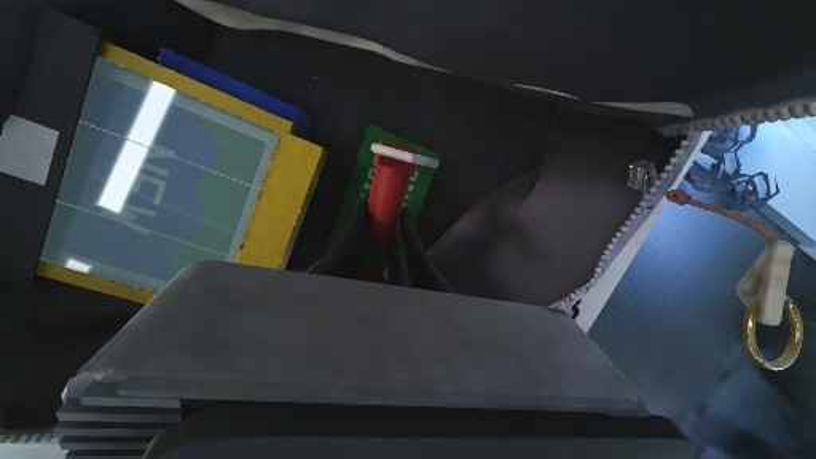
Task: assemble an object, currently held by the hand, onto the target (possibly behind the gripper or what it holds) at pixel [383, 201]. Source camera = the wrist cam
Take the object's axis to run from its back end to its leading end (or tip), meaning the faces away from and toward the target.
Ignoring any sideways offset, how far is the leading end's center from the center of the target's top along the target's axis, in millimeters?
Hard to tell when looking along the axis: about 19 to 42 mm. A look from the side would settle it.

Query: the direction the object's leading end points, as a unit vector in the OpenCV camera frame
[-0.18, -0.30, 0.94]

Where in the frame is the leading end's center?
[379, 217]

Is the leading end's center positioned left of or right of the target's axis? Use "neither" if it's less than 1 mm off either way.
left

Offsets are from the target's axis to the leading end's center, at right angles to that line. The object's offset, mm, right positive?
-4.9 mm

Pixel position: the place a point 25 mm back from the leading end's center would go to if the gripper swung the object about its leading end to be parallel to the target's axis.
[382, 222]

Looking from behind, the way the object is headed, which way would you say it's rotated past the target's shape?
Counterclockwise.

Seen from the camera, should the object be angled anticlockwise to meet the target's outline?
No

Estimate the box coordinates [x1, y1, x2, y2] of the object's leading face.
[348, 140, 413, 282]

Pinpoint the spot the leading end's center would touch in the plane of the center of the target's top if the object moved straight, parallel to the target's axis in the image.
[376, 211]

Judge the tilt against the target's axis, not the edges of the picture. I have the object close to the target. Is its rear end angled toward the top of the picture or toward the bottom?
Bottom

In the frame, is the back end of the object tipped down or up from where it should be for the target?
down

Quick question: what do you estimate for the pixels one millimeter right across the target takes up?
1.3

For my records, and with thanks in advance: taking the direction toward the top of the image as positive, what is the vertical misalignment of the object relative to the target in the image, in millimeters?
-7.0 mm

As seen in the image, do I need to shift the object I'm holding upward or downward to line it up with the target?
upward
